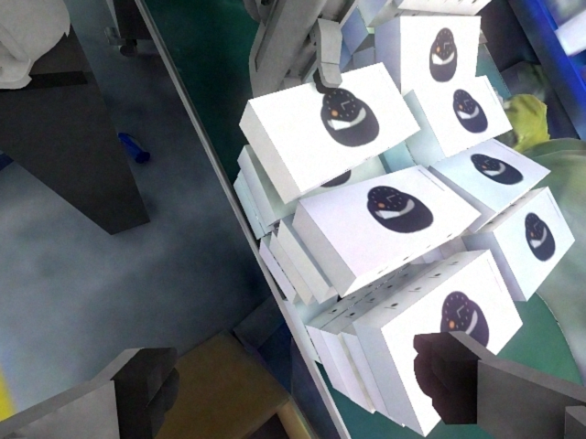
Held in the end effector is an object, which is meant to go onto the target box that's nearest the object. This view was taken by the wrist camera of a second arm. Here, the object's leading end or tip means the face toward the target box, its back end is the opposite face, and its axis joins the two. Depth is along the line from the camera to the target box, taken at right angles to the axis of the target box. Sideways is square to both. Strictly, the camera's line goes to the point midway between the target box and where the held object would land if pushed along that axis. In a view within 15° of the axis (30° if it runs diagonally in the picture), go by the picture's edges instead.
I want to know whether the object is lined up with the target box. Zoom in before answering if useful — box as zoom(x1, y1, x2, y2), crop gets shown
zoom(120, 0, 430, 310)
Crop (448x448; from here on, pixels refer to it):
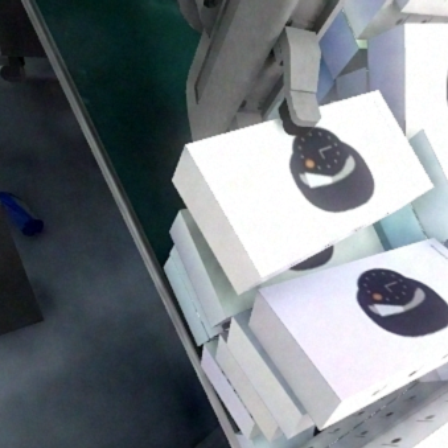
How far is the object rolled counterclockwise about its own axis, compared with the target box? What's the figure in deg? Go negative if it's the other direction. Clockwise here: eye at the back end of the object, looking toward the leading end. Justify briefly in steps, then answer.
Across its leading end, its midline runs from (272, 147) to (329, 246)
Matched to the target box, that would run from (277, 146) to (324, 248)
So it's rolled about 7° counterclockwise
Answer: 7
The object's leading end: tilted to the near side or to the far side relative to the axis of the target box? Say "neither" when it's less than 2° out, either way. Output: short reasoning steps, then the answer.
Leading end at (300, 197)
30 mm back along its center line: (325, 172)
If it were straight, that would be at (326, 172)
The difference has a component of 0.5 px to the near side
At about 1.14 px/mm, that's 0.5 / 1.14 = 0.4 mm
Its back end leans asin(0.4 / 30) = 1° that way, so its leading end points to the far side
Answer: neither
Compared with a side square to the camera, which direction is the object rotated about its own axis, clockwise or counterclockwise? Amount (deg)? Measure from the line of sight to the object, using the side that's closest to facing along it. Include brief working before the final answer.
Across its leading end, its midline runs from (272, 147) to (329, 246)
Square to the camera, that would run from (261, 153) to (338, 239)
So it's rolled about 16° clockwise
Answer: 16° clockwise
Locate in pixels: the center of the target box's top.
(295, 235)
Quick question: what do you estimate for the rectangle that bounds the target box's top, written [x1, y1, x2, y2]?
[179, 171, 386, 318]
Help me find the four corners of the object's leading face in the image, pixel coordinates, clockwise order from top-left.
(171, 180), (348, 122), (398, 209), (238, 295)
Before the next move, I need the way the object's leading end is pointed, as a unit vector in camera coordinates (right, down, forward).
[-0.39, 0.22, 0.89]
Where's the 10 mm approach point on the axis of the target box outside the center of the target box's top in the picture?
(302, 229)
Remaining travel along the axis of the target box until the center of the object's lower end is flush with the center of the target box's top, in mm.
27.8 mm
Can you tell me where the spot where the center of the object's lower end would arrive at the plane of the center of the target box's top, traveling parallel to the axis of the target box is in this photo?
(281, 215)
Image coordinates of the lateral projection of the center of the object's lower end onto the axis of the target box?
(316, 218)
